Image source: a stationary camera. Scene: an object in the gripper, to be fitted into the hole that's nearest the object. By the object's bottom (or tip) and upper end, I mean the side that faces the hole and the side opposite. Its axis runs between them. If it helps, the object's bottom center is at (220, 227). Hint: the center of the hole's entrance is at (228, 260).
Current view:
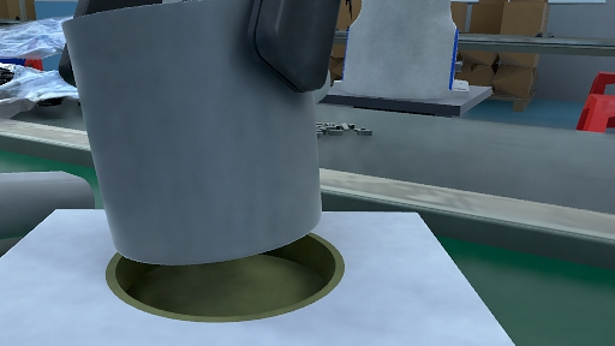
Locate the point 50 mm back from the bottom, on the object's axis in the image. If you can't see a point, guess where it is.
(191, 31)

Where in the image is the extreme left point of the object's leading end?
(115, 241)

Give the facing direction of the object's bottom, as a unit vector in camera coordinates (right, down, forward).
[0.10, 0.96, 0.27]

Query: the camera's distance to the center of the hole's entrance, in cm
14.4 cm

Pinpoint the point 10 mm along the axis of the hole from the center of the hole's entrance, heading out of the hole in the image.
(227, 225)

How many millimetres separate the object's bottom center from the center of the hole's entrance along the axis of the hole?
8.1 mm

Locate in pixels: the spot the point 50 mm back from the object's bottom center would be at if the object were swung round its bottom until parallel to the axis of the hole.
(215, 30)

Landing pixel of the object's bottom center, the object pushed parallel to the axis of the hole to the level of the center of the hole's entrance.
(221, 254)

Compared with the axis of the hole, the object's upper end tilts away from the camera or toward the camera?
Away

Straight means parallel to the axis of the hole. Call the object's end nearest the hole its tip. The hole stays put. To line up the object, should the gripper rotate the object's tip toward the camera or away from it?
Rotate the tip 5° away from the camera.

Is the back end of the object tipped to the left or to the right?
left

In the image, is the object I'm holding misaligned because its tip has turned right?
Yes

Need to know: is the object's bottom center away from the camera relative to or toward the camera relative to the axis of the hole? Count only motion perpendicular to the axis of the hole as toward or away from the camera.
Away
